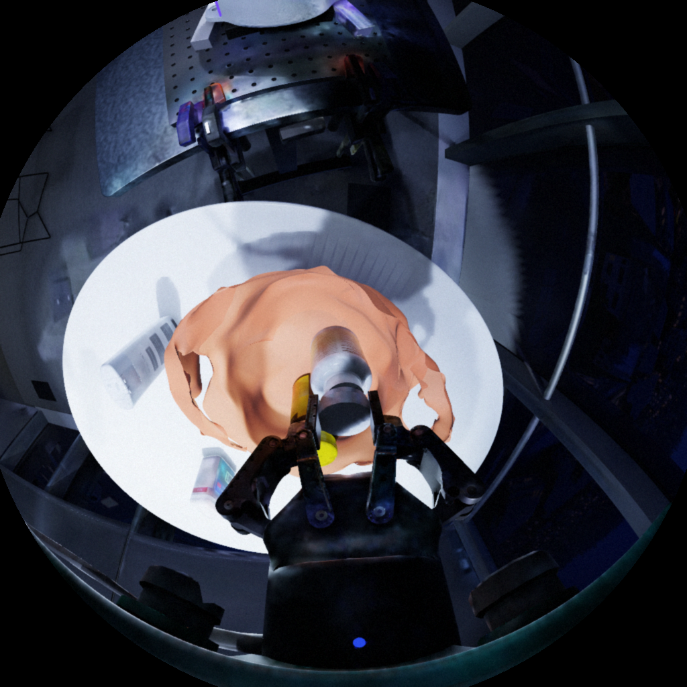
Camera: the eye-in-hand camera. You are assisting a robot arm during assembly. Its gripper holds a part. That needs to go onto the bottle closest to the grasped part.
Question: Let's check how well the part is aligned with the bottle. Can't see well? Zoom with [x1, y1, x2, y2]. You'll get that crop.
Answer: [290, 340, 390, 440]
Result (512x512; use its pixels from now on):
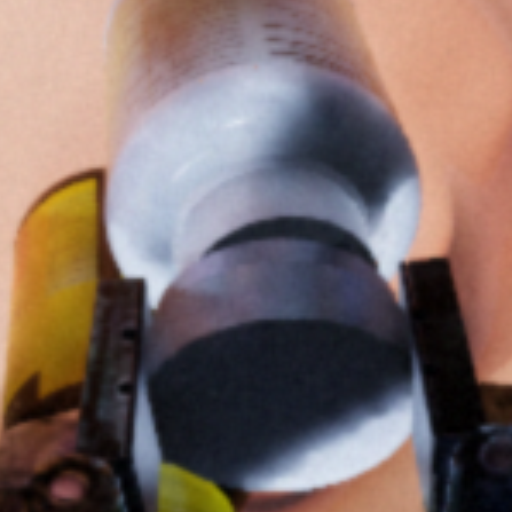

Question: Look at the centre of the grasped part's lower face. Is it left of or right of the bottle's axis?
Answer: left

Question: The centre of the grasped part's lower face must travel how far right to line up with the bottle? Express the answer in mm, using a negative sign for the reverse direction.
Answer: 1.8

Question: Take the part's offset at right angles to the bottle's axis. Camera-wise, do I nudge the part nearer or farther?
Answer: farther

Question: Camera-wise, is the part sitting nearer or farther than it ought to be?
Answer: nearer

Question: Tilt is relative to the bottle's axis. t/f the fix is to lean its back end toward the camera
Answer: true

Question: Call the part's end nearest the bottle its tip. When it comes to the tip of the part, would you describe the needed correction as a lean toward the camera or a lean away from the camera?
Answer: Away

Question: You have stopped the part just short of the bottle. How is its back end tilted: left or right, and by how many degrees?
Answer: Left, 5.6°

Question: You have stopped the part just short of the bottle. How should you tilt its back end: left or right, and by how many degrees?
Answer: Right, 5.6°

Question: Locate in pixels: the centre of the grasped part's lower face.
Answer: [277, 327]

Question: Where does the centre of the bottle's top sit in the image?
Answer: [283, 298]

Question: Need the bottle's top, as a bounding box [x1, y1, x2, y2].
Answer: [182, 215, 382, 373]

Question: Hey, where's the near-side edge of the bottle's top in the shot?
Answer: [267, 217]

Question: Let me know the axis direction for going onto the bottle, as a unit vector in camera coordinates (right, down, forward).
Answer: [-0.12, -0.43, 0.89]

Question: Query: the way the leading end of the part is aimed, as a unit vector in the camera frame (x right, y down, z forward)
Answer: [-0.04, -0.56, 0.83]

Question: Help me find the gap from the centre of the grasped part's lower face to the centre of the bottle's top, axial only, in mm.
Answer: 14.0

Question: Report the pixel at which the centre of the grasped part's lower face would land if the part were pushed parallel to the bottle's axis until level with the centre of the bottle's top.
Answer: [266, 271]

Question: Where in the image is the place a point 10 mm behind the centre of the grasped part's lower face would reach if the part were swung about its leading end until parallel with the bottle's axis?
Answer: [285, 371]

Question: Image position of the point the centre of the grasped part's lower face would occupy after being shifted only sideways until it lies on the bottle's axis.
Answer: [295, 354]
